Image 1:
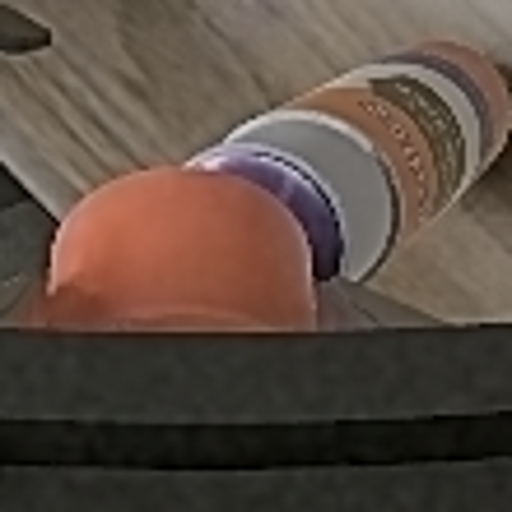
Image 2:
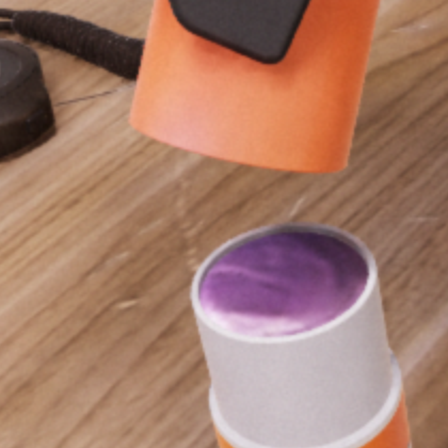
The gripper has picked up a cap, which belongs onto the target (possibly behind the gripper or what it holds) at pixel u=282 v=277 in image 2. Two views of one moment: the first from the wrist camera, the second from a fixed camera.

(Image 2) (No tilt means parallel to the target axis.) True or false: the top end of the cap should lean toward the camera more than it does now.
True

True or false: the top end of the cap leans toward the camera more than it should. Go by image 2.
False

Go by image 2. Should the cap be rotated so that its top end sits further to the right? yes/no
no

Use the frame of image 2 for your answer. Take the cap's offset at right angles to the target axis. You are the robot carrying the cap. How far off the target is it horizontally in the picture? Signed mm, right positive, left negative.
-2.2 mm
